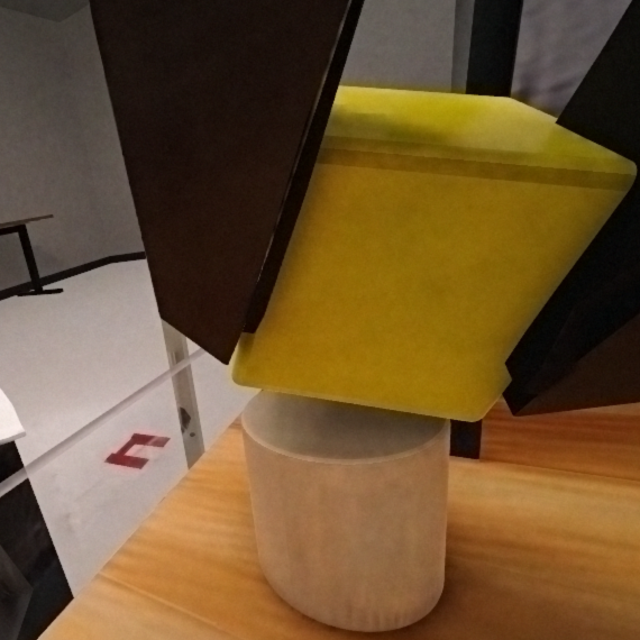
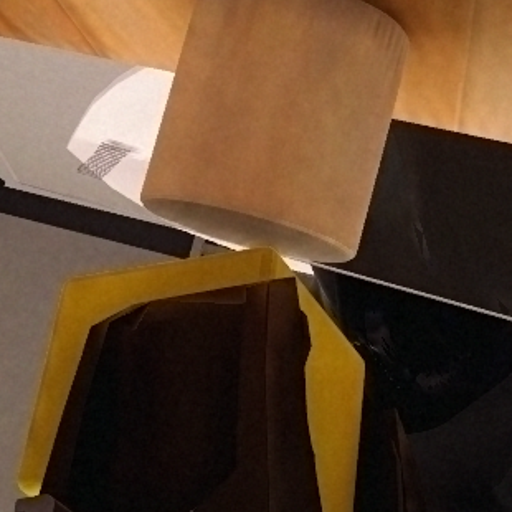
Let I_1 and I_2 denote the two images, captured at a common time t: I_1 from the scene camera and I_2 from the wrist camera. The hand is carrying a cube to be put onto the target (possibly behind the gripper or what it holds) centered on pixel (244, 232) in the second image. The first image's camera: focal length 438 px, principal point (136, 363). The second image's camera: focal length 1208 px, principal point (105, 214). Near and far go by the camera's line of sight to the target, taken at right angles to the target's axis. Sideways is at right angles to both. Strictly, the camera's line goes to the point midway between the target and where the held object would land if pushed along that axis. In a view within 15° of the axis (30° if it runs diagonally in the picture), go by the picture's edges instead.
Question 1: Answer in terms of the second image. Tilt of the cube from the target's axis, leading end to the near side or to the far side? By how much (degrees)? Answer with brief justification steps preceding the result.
If it were straight, the cube would be seen about 86° from end-on
It's seen about 61° from end-on
Its back end leans 86 - 61 = 25° to the near side, so its leading end points to the far side
Answer: 25° to the far side
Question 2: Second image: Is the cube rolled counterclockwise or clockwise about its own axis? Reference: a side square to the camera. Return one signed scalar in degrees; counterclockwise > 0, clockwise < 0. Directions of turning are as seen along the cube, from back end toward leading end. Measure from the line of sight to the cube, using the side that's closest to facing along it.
31
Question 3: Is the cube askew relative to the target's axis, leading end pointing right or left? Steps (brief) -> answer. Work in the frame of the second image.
Leading end at (216, 317)
10 mm back along its center line: (206, 387)
If it were straight, that would be at (196, 392)
The difference has a component of 8.5 px right
At about 8.0 px/mm, that's 8.5 / 8.0 = 1.1 mm
Its back end leans asin(1.1 / 10) = 6° that way, so its leading end points left
Answer: Left
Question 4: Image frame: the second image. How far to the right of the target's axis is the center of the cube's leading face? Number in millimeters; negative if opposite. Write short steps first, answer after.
Leading end at (216, 317), target at (244, 232)
Gap along the axis ≈ 11.6 mm
Pushed straight on, it lands at (240, 231)
Its miss has a component of 4.5 px left
Scale that way ≈ 7.75 px/mm
Offset = 4.5 / 7.75 = 0.6 mm
Answer: -0.6
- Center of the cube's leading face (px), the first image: (333, 335)
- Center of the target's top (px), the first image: (335, 407)
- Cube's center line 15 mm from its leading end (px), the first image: (373, 238)
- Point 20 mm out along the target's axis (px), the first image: (328, 279)
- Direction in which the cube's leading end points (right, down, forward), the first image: [-0.03, 0.75, 0.66]
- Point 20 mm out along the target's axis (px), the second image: (203, 382)
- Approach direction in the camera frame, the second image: [0.28, -0.95, 0.13]
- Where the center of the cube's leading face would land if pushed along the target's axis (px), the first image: (337, 406)
